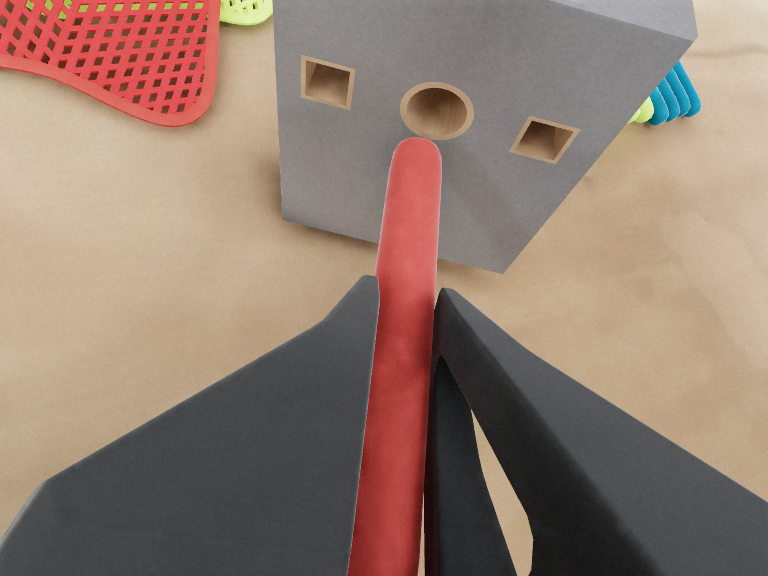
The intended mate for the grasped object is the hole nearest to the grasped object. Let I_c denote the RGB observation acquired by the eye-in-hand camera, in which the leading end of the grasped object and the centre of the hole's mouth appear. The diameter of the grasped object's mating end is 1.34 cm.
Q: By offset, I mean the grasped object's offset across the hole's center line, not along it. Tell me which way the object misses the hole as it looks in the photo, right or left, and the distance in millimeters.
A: Left, 2.9 millimeters
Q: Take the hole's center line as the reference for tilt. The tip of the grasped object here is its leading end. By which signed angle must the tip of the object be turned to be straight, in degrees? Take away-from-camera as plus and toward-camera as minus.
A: -2°
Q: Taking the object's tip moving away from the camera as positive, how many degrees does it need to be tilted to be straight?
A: -2°
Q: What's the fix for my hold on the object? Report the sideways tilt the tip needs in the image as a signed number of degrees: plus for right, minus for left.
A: 5°
